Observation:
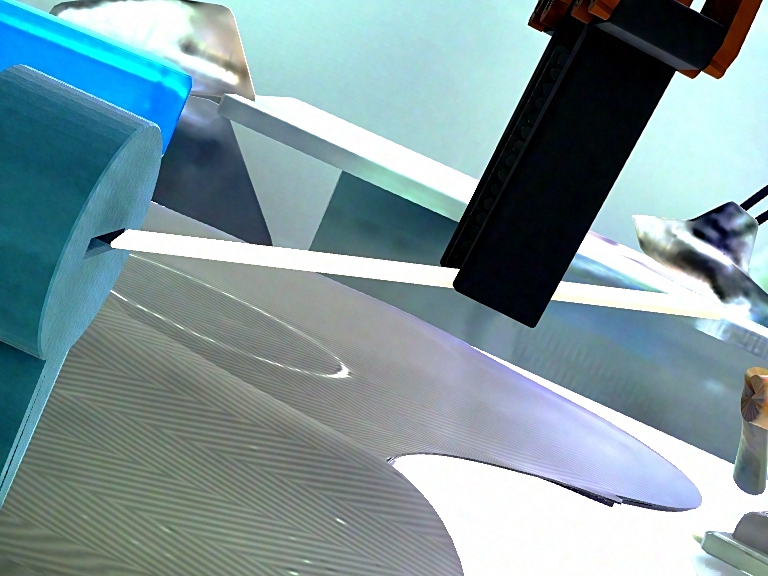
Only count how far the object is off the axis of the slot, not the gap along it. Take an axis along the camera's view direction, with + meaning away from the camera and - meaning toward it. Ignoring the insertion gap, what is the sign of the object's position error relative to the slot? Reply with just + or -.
-
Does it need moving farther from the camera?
Yes.
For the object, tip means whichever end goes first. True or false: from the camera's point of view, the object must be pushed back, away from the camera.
True
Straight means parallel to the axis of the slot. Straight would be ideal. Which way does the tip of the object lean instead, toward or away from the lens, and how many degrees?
Toward the lens, 4°
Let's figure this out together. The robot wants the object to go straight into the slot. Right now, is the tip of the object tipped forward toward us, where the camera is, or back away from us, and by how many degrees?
Forward toward us, 4 degrees.
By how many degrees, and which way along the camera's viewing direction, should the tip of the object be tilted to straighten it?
4° away from the camera
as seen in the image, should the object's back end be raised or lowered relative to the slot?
it should be lowered.
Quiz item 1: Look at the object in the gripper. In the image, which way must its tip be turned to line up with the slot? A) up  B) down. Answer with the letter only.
A
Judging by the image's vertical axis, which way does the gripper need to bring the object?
Down
